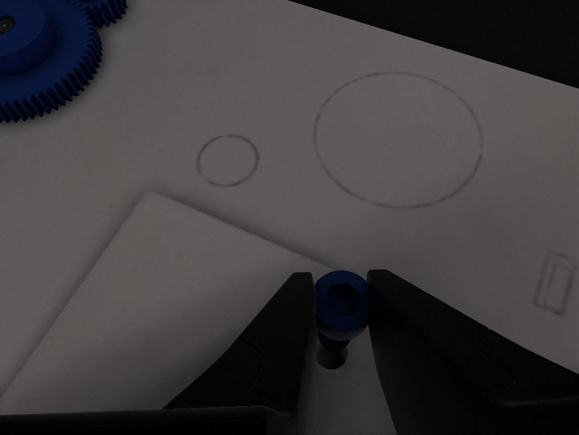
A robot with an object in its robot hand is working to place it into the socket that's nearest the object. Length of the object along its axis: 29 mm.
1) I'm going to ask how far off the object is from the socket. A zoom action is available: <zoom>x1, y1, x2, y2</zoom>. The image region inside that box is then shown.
<zoom>290, 290, 400, 400</zoom>
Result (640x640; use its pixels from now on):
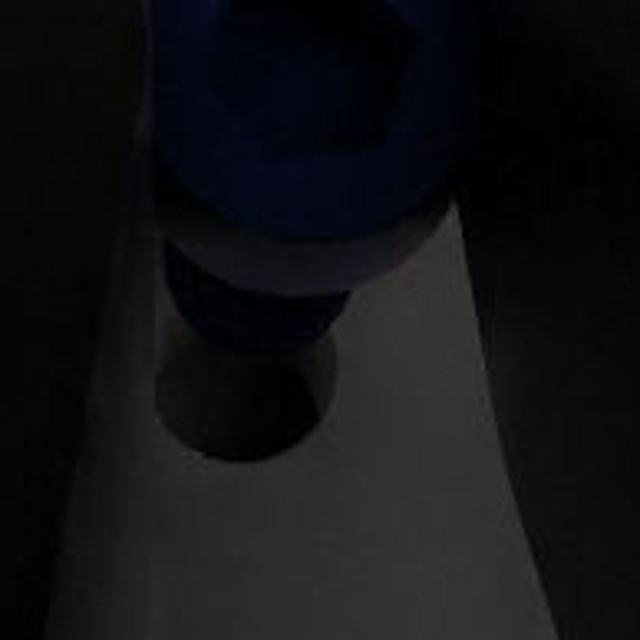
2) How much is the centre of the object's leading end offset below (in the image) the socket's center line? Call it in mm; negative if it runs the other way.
-1
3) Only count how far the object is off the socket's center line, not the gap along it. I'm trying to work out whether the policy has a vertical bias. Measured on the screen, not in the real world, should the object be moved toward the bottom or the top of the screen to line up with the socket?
Bottom
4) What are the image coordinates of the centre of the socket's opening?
(238, 362)
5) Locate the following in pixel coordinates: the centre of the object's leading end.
(257, 260)
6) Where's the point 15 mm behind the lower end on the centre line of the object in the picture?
(281, 163)
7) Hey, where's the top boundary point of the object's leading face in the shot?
(253, 165)
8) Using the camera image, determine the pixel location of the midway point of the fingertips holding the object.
(251, 24)
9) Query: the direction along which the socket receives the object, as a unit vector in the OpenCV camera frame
[0.04, 0.47, 0.88]
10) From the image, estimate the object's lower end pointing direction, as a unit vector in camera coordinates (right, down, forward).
[0.02, 0.46, 0.89]
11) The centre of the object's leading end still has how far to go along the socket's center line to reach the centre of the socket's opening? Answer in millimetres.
Unclear from nearly end-on: roughly 6 to 22 mm. A look from the side would help.
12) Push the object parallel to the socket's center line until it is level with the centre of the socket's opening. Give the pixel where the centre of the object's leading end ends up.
(248, 330)
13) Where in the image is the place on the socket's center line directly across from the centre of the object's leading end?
(246, 294)
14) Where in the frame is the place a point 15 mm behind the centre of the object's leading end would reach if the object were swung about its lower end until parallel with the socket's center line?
(270, 159)
